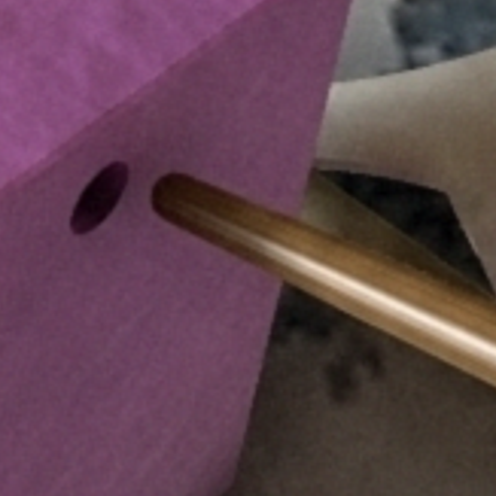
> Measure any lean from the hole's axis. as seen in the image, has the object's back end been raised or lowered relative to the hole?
it's been raised.

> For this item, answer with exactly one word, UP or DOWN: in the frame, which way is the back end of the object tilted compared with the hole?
UP

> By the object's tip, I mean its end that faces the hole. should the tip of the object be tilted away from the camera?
no

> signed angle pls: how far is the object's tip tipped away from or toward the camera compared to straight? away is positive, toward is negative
+14°

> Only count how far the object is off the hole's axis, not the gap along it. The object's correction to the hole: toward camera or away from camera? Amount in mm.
Toward camera, 4 mm.

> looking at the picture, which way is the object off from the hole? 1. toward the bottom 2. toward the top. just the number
2

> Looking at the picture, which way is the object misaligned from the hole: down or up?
Up
